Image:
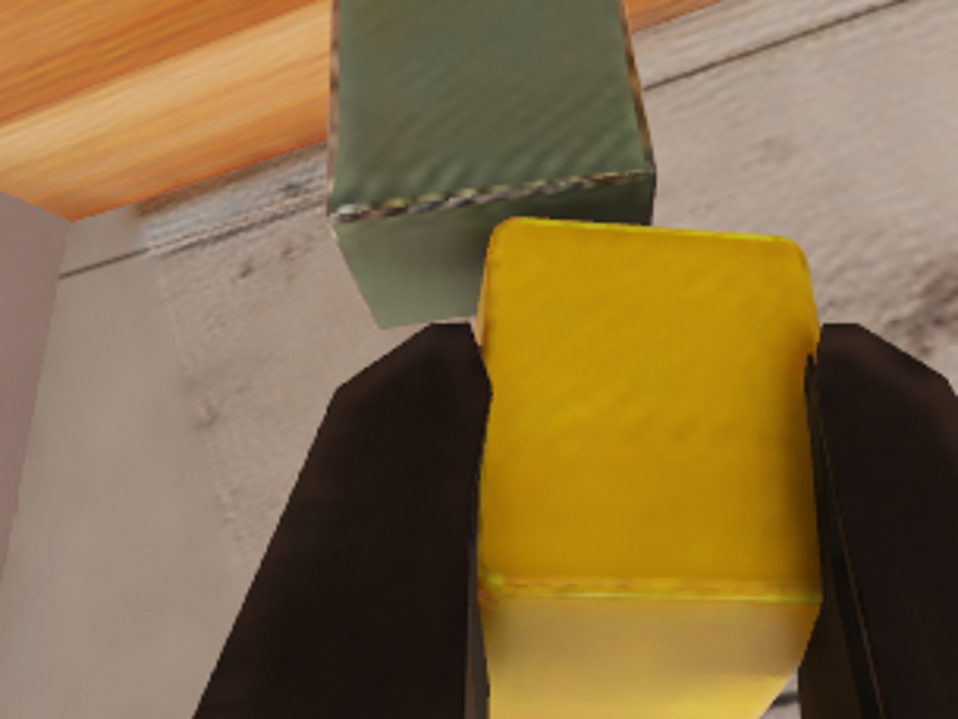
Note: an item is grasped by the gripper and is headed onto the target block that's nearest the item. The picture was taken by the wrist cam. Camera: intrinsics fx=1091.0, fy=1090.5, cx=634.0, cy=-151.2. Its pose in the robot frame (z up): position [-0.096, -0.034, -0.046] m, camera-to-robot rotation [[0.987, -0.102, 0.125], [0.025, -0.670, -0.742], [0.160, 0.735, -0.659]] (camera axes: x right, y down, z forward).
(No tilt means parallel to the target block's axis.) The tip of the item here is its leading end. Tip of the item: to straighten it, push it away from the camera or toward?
Toward

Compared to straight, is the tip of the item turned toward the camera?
No

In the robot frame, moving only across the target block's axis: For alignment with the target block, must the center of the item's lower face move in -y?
No

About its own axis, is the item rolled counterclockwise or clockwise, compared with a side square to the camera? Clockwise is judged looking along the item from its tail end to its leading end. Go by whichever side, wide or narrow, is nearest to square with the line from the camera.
Clockwise

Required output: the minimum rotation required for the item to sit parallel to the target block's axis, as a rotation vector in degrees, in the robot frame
[10, 7, 0]

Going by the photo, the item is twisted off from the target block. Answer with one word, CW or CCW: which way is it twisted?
CW

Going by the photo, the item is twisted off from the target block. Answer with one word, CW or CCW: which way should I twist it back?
CCW

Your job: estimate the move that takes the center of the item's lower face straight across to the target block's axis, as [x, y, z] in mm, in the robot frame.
[-11.1, 1.3, 0.0]

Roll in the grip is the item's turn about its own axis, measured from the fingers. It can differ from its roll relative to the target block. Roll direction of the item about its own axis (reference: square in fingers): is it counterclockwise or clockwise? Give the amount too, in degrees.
8° clockwise

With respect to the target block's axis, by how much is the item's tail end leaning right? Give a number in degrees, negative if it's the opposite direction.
-7

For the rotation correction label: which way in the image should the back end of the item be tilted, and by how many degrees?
Right, 7°

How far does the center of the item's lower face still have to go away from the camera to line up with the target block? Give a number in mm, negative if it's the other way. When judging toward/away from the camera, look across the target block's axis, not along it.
-2

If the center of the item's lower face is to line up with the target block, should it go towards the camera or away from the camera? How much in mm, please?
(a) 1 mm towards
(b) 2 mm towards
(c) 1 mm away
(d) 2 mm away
b

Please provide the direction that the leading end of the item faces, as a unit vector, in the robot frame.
[0.12, -0.18, -0.98]

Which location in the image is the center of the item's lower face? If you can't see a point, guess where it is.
[624, 308]

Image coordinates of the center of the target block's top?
[504, 260]

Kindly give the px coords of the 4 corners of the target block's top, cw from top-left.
[321, 220], [660, 172], [648, 292], [373, 335]

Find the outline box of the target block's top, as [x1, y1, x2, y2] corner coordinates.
[321, 172, 660, 335]

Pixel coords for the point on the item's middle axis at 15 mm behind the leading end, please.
[629, 470]

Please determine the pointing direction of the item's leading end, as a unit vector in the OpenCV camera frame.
[-0.04, -0.61, 0.79]

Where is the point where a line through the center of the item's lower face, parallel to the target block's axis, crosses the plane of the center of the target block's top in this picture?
[615, 249]

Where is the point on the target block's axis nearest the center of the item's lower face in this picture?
[509, 321]
